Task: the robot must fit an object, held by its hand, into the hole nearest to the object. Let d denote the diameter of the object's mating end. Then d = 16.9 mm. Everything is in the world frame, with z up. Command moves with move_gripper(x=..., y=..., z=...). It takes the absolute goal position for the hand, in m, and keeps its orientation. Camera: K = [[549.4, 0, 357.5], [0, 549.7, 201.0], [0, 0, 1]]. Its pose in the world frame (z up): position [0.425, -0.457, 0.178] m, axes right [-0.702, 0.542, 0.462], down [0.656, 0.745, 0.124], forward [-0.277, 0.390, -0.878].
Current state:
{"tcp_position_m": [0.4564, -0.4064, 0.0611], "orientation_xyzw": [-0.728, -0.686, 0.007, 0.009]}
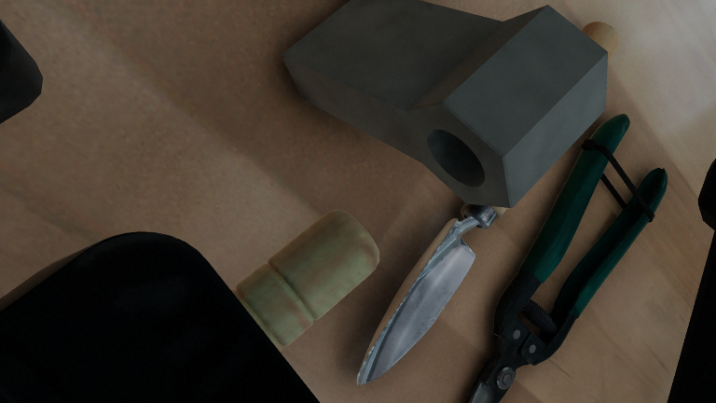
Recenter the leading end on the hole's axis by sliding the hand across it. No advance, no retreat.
move_gripper(x=0.4564, y=-0.4024, z=0.0594)
